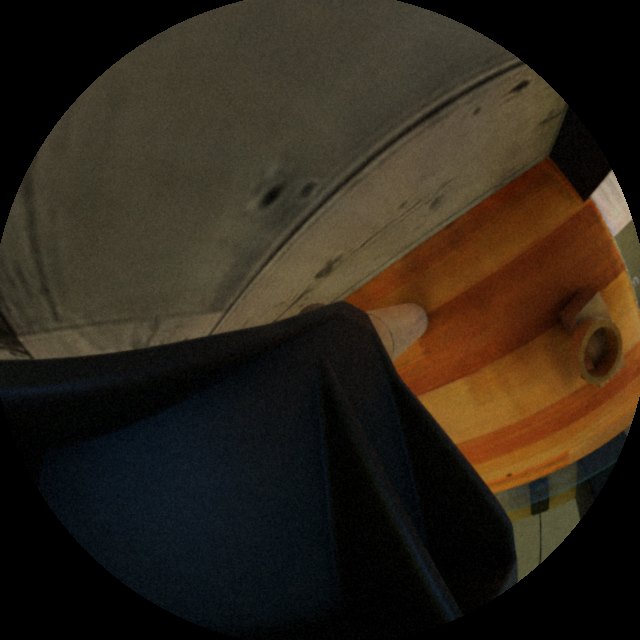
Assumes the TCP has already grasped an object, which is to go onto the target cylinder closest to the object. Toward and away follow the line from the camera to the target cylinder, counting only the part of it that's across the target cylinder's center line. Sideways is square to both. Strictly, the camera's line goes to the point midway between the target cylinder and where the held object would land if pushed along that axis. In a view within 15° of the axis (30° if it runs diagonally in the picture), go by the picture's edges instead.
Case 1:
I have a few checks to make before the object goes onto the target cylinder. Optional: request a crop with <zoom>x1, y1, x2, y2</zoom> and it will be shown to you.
<zoom>320, 260, 440, 380</zoom>
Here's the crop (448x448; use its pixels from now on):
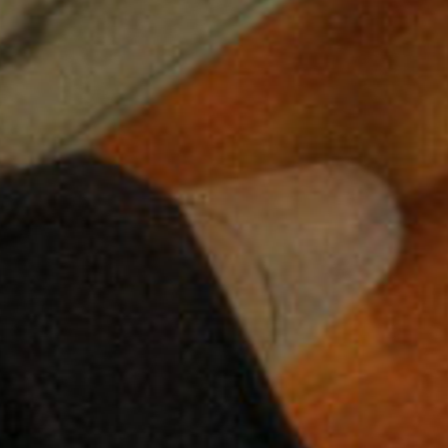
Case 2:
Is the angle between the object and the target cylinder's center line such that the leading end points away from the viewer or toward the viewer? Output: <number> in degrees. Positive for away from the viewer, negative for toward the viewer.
-2.9
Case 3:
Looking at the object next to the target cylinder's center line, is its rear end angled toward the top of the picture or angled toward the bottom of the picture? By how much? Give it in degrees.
up, 17.0 deg
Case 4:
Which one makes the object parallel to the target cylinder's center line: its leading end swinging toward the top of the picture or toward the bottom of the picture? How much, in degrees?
up, 17.0 deg
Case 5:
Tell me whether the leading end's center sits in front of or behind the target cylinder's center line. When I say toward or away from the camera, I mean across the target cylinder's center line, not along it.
in front
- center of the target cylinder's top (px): (162, 317)
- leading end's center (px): (160, 330)
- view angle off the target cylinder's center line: 28.6 deg
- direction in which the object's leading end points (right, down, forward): [0.72, 0.13, 0.68]
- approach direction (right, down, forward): [0.59, -0.11, 0.80]
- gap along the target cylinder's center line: 7.5 mm
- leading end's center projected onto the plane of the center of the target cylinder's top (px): (187, 316)
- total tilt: 17.2 deg
